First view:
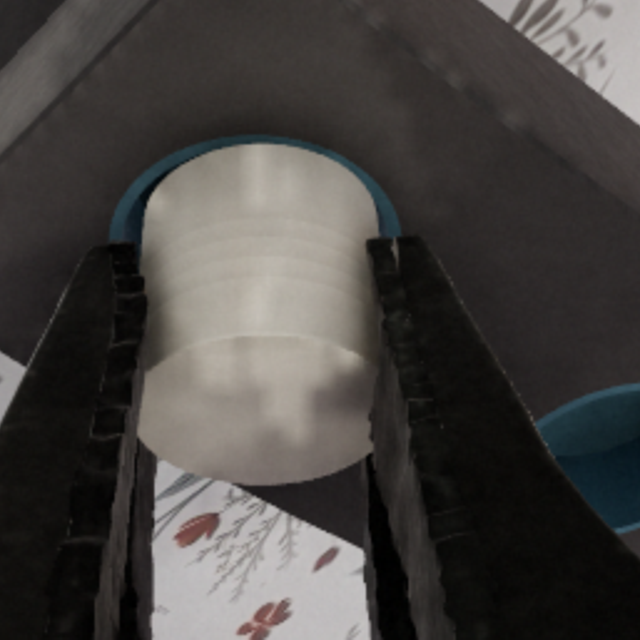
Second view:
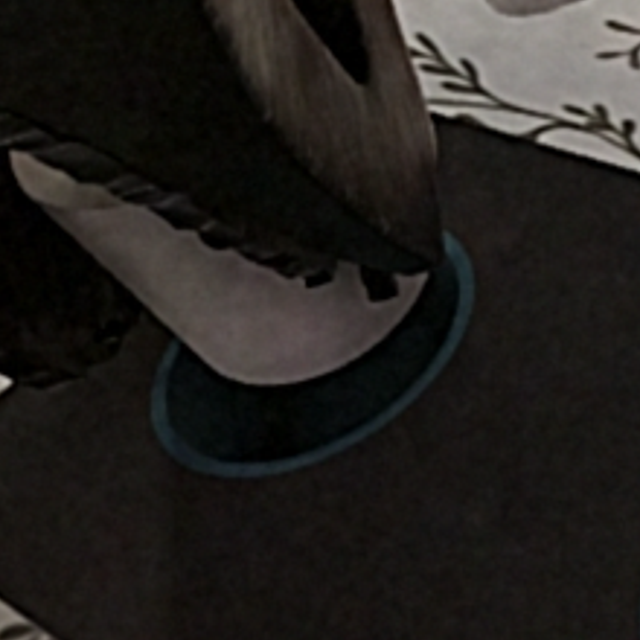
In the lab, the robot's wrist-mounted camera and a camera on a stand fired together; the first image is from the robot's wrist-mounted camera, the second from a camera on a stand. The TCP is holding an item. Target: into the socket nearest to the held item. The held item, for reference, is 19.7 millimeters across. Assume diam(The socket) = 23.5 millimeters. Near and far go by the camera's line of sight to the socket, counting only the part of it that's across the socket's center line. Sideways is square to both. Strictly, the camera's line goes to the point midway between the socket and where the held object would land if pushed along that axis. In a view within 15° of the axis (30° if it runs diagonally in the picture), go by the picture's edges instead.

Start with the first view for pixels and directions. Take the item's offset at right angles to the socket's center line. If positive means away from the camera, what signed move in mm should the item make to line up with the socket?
+4.5 mm
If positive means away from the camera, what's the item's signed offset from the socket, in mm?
-4.5 mm
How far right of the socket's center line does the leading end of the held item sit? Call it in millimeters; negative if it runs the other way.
0.5
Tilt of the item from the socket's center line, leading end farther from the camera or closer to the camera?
Closer
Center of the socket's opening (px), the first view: (255, 253)
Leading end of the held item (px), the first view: (260, 227)
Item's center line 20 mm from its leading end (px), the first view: (263, 413)
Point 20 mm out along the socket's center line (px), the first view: (253, 414)
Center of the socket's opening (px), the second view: (312, 336)
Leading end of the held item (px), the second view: (313, 276)
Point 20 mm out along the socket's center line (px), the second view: (154, 137)
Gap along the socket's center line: 1.9 mm
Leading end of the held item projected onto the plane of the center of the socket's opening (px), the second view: (325, 293)
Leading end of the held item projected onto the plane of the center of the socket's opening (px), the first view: (260, 213)
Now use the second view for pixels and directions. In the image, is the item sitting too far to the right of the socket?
Yes
